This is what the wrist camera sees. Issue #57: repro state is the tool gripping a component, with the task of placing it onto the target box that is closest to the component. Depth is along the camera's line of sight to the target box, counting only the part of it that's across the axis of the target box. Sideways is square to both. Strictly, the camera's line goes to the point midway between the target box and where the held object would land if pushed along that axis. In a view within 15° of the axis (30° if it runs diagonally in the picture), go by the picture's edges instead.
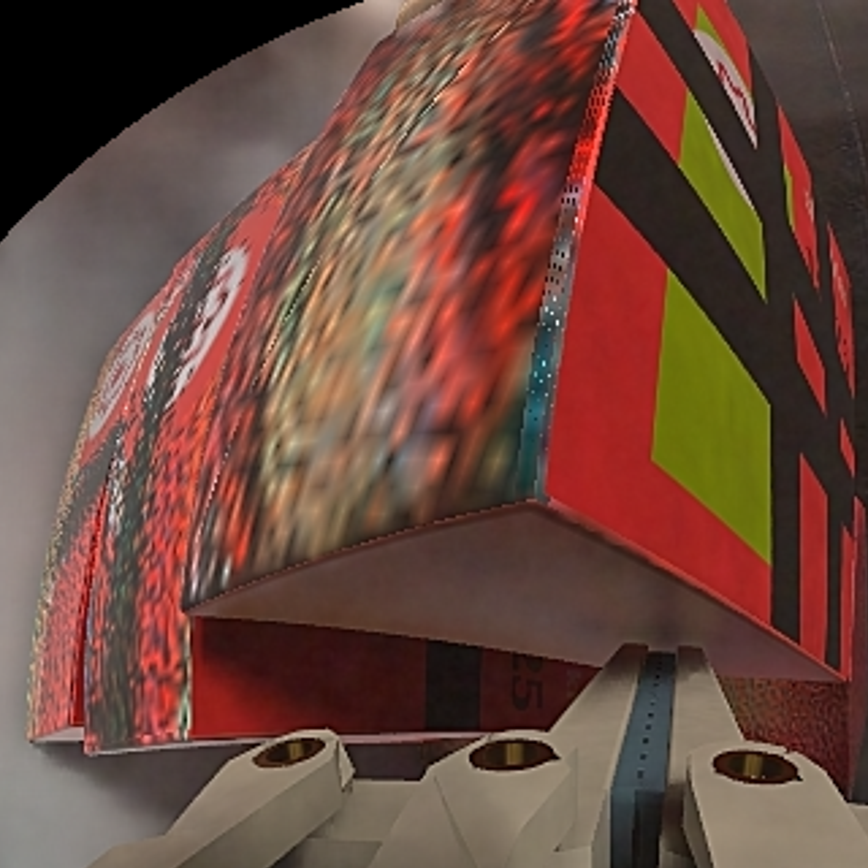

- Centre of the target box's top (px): (476, 461)
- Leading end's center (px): (514, 372)
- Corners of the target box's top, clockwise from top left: (330, 126), (617, 369), (599, 737), (184, 744)
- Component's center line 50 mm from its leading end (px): (760, 317)
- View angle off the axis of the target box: 54°
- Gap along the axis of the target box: 12.3 mm
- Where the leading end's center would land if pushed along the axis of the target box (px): (465, 388)
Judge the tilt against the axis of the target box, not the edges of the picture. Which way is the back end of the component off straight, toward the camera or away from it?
Toward the camera, by 3°.
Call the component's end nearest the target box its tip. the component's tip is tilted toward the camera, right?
no
